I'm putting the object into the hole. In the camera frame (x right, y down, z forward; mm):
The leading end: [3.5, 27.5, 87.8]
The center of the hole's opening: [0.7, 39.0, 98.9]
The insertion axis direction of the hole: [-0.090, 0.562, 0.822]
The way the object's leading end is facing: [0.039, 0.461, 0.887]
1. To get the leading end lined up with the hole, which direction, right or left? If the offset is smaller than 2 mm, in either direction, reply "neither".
neither
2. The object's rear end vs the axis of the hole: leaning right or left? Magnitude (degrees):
7° left
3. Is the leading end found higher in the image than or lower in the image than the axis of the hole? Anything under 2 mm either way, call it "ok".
Higher
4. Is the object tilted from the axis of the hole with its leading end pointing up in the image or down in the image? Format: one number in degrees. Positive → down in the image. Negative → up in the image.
-7
